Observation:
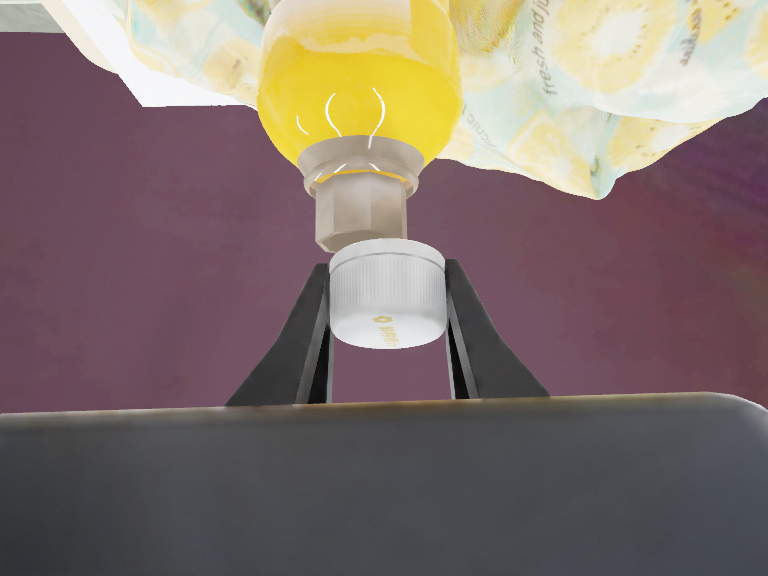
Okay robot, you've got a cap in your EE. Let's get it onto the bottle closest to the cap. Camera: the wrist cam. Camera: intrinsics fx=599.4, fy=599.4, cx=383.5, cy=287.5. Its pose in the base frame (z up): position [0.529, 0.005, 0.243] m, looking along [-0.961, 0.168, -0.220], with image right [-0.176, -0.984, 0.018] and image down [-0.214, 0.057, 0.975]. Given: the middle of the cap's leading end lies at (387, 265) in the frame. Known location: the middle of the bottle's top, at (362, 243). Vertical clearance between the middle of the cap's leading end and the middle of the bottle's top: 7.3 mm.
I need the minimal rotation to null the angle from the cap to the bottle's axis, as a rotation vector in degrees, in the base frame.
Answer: [-1, -11, 0]
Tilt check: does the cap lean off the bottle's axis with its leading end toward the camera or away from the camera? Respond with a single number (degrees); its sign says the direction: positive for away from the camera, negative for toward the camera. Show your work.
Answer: If it were straight, the cap would be seen about 75° from end-on
It's seen about 64° from end-on
Its rear end leans 75 - 64 = 11° toward the camera, so its leading end points away from the camera
Final answer: 11
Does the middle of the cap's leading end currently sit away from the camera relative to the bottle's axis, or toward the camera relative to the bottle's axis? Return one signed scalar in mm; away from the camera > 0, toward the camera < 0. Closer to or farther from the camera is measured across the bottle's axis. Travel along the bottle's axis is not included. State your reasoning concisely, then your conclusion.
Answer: Leading end at (387, 265), bottle at (362, 243)
Gap along the axis ≈ 7.3 mm
Pushed straight on, it lands at (387, 239)
Its miss has a component of 3.9 px toward the camera
Scale that way ≈ 1.07 px/mm
Offset = 3.9 / 1.07 = 3.6 mm
Final answer: -3.6
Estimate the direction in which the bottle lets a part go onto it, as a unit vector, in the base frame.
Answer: [0.00, 0.00, -1.00]
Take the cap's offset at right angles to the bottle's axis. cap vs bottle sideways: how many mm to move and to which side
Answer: 6.9 mm, left
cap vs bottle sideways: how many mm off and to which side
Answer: 6.9 mm, right
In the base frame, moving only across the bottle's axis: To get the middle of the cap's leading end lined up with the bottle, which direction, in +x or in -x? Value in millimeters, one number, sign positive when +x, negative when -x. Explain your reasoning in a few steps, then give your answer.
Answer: Move right ≈ -6.9 mm, along [-0.19, -0.98, 0.00]
Move away from the camera ≈ 3.6 mm, along [-0.98, 0.19, 0.00]
x: -6.9 × -0.19 + 3.6 × -0.98 = -2.2 mm
Final answer: -2.2
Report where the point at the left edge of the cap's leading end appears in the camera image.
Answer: (329, 265)
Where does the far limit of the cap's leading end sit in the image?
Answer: (386, 288)
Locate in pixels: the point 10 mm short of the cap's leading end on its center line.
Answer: (388, 299)
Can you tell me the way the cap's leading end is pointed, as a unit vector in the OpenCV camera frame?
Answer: [-0.01, -0.92, 0.40]
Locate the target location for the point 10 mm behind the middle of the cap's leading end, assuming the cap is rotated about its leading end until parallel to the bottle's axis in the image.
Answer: (388, 301)
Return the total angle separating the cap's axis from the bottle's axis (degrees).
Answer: 11
